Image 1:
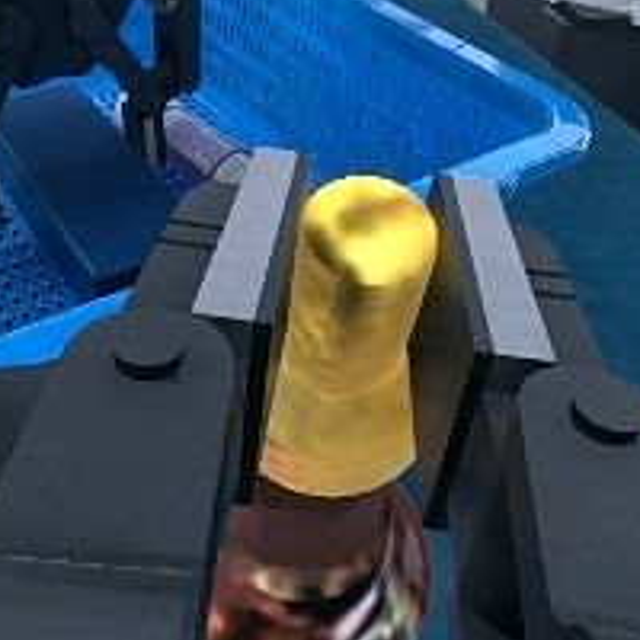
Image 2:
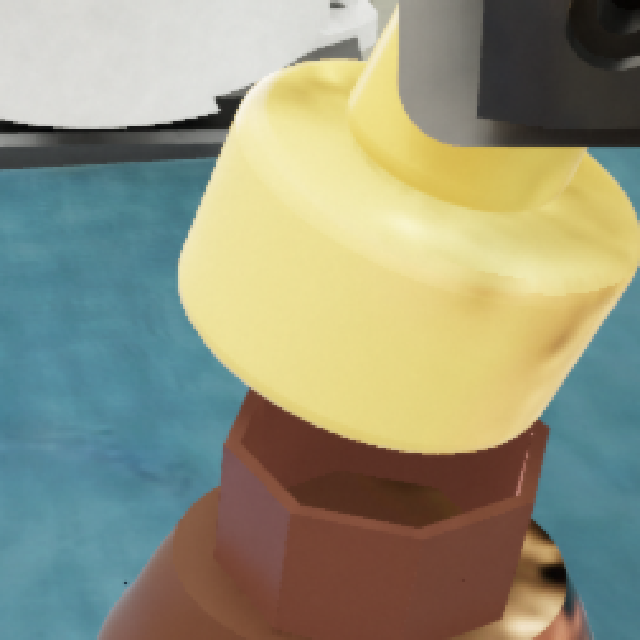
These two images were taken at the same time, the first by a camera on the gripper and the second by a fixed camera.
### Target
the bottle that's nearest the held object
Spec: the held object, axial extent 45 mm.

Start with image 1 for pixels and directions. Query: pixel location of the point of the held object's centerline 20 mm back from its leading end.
[342, 332]
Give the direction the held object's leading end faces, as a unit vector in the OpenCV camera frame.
[-0.10, 0.55, 0.83]
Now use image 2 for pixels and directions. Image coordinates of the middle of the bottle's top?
[387, 436]
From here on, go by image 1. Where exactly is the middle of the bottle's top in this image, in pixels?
[303, 443]
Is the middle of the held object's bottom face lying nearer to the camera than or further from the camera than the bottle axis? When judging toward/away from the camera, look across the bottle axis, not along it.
Further
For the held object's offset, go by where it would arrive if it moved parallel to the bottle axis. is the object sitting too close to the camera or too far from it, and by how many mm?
too far from the camera, 4.8 mm
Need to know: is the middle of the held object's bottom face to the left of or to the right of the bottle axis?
Right
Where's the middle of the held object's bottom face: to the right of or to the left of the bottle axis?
Right
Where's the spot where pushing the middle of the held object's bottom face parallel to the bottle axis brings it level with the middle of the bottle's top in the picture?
[324, 421]
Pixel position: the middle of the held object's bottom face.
[327, 389]
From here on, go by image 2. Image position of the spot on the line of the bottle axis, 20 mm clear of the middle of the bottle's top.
[421, 245]
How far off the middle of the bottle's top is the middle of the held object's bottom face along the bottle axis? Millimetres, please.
8.3 mm
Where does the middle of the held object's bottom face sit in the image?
[355, 334]
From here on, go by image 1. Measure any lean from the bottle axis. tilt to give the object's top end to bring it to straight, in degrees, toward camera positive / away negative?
-16.3°
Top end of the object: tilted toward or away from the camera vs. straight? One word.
toward
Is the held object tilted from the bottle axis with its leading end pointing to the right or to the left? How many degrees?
3.4° left
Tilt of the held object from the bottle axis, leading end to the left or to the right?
Left
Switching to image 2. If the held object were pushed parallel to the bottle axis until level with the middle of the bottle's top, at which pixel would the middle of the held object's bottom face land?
[344, 407]
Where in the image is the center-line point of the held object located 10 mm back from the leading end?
[403, 242]
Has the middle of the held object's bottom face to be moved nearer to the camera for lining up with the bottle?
Yes
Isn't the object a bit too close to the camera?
No
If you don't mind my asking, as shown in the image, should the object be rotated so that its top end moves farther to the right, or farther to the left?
Its top end should move 16.6° farther to the left.
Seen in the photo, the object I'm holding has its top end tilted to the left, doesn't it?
No
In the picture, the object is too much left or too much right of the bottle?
Too much left
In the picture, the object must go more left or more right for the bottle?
More right
